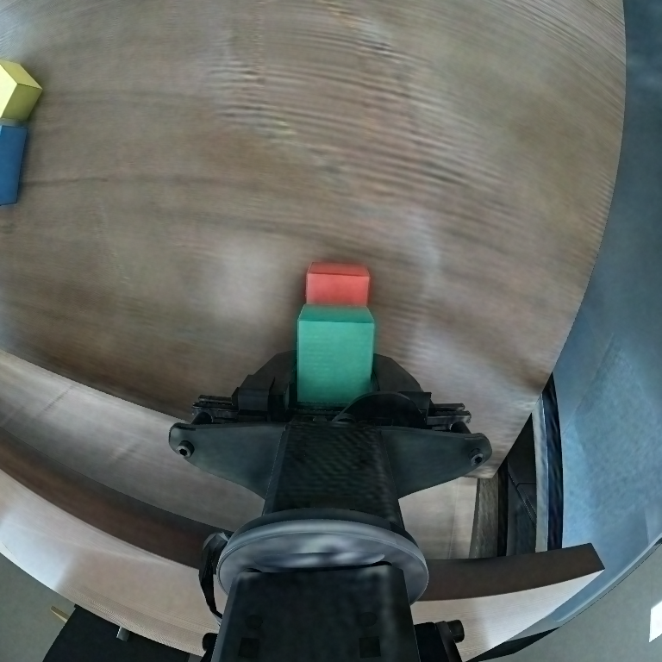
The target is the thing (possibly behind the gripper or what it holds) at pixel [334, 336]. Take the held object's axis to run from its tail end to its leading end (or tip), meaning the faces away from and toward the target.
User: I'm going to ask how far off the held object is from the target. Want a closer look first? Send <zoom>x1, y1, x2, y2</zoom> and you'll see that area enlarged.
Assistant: <zoom>160, 270, 450, 560</zoom>
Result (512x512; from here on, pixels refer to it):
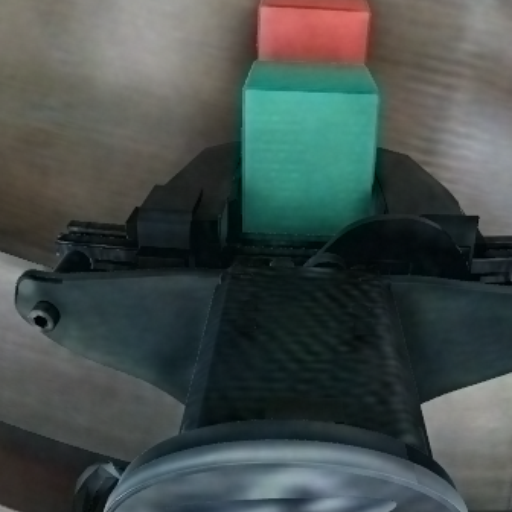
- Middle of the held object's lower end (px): (305, 169)
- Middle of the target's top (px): (307, 117)
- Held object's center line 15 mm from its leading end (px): (305, 193)
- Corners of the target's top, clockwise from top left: (257, 2), (372, 10), (350, 217), (250, 210)
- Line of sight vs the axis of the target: 22 deg
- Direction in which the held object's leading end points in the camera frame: [0.01, -0.29, 0.96]
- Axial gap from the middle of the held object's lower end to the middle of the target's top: 5.3 mm
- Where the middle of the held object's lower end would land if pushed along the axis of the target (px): (306, 161)
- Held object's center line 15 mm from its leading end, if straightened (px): (304, 197)

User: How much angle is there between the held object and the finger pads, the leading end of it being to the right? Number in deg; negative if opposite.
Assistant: 0

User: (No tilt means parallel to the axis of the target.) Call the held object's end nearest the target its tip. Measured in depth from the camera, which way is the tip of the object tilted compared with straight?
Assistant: Away from the camera

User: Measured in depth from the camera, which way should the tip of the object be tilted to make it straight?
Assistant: Toward the camera

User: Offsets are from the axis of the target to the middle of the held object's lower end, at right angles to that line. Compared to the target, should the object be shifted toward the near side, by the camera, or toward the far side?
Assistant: Toward the near side, 13.2 mm.

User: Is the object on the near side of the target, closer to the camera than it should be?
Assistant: No

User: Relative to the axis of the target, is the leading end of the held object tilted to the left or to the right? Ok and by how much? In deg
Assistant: 1 deg left

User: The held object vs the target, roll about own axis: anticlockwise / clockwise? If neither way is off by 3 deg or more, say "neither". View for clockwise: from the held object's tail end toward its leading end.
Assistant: neither

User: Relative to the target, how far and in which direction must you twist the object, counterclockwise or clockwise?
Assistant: Twist it 2° clockwise.
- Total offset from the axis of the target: 13.2 mm
